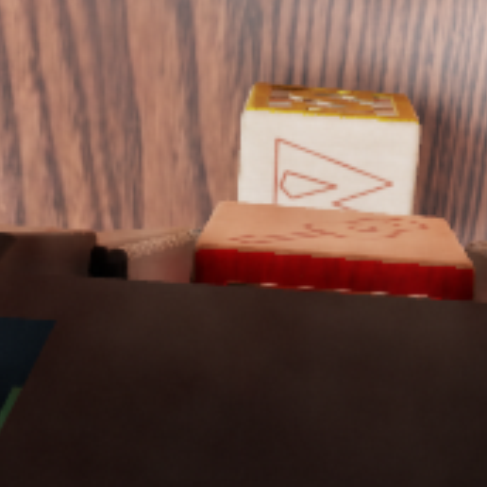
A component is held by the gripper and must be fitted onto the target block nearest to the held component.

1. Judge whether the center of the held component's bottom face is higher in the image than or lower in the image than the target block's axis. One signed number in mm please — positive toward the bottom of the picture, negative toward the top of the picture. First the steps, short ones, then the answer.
Leading end at [324, 319], target block at [326, 202]
Gap along the axis ≈ 48.0 mm
Pushed straight on, it lands at [324, 223]
Its miss has a component of 21.0 px toward the bottom of the picture
Scale that way ≈ 5.72 px/mm
Offset = 21.0 / 5.72 = 3.7 mm
Answer: 3.7
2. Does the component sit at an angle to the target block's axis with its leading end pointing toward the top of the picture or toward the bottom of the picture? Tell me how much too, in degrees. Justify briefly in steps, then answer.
Leading end at [324, 319]
10 mm back along its center line: [325, 340]
If it were straight, that would be at [325, 347]
The difference has a component of 6.6 px toward the top of the picture
At about 7.6 px/mm, that's 6.6 / 7.6 = 0.9 mm
Its tail end leans asin(0.9 / 10) = 5° that way, so its leading end points toward the bottom of the picture
Answer: 5° down
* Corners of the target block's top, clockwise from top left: [241, 107], [422, 121], [406, 291], [233, 280]
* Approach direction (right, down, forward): [-0.06, -0.33, 0.94]
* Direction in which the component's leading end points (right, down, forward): [-0.06, -0.24, 0.97]
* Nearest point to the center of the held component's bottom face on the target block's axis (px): [328, 293]
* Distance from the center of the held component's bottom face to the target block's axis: 3.7 mm
